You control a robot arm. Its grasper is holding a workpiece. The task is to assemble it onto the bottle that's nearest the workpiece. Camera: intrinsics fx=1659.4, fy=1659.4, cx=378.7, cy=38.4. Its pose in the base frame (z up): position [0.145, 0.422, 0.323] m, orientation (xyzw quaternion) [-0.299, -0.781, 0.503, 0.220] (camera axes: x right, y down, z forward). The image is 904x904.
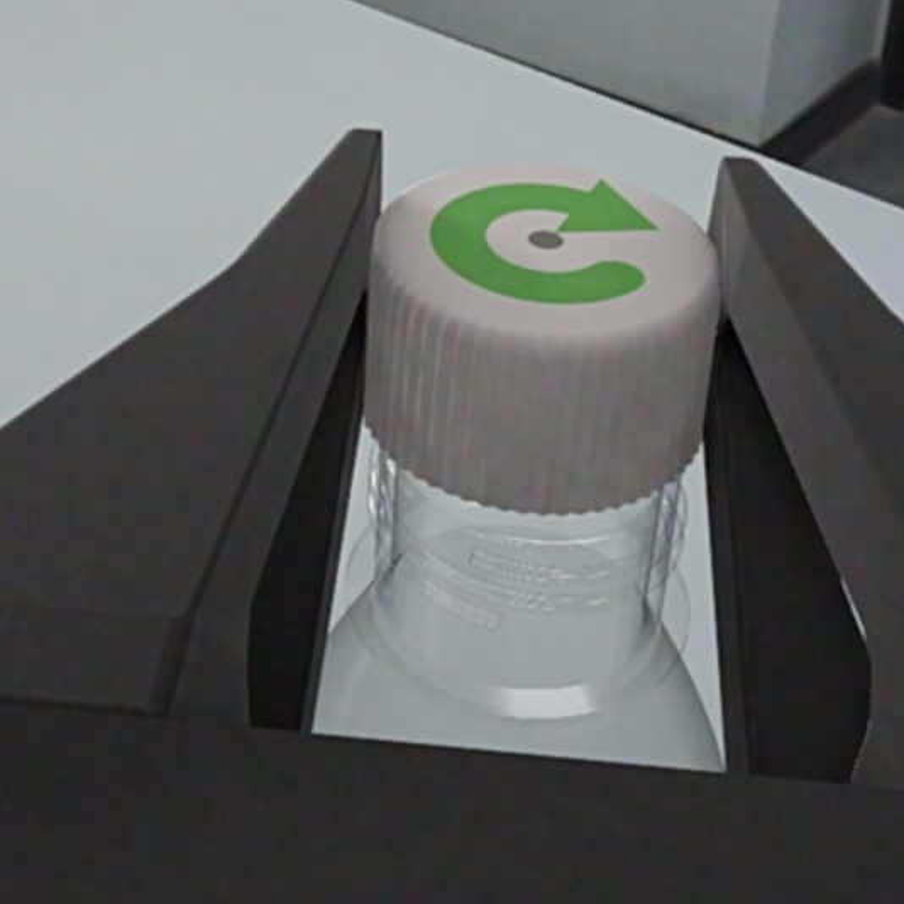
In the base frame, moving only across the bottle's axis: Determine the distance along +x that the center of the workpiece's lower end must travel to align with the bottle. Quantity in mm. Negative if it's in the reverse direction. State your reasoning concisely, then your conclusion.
Move right ≈ 0.4 mm, along [-0.62, 0.78, 0.00]
Move farther from the camera ≈ -1.5 mm, along [-0.78, -0.62, 0.00]
x: 0.4 × -0.62 + -1.5 × -0.78 = 0.9 mm
Answer: 0.9

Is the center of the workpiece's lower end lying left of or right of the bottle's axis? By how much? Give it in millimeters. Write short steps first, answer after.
Leading end at (529, 400), bottle at (530, 445)
Gap along the axis ≈ 3.8 mm
Pushed straight on, it lands at (526, 434)
Its miss has a component of 4.9 px left
Scale that way ≈ 10.98 px/mm
Offset = 4.9 / 10.98 = 0.4 mm
Answer: 0.4 mm left

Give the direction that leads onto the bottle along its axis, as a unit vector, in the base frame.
[0.00, 0.00, -1.00]

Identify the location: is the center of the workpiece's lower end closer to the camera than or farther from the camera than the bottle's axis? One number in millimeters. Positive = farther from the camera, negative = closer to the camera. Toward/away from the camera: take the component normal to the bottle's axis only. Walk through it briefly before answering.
Leading end at (529, 400), bottle at (530, 445)
Gap along the axis ≈ 3.8 mm
Pushed straight on, it lands at (526, 434)
Its miss has a component of 10.2 px farther from the camera
Scale that way ≈ 6.67 px/mm
Offset = 10.2 / 6.67 = 1.5 mm
Answer: 1.5

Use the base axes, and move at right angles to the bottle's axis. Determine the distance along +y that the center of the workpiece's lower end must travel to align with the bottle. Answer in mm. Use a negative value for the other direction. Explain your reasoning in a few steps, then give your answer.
Move right ≈ 0.4 mm, along [-0.62, 0.78, 0.00]
Move farther from the camera ≈ -1.5 mm, along [-0.78, -0.62, 0.00]
y: 0.4 × 0.78 + -1.5 × -0.62 = 1.2 mm
Answer: 1.2

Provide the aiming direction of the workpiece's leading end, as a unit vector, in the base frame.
[0.00, -0.01, -1.00]

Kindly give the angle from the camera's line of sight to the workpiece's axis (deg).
54

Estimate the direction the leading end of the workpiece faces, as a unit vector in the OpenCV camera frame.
[-0.05, 0.91, 0.41]

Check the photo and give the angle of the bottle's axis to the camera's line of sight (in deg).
53

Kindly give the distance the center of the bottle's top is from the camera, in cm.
15.7 cm

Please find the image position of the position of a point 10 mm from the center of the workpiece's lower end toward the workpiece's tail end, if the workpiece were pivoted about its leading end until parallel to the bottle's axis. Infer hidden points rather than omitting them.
(538, 307)

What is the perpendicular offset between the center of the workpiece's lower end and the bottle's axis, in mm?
1.6
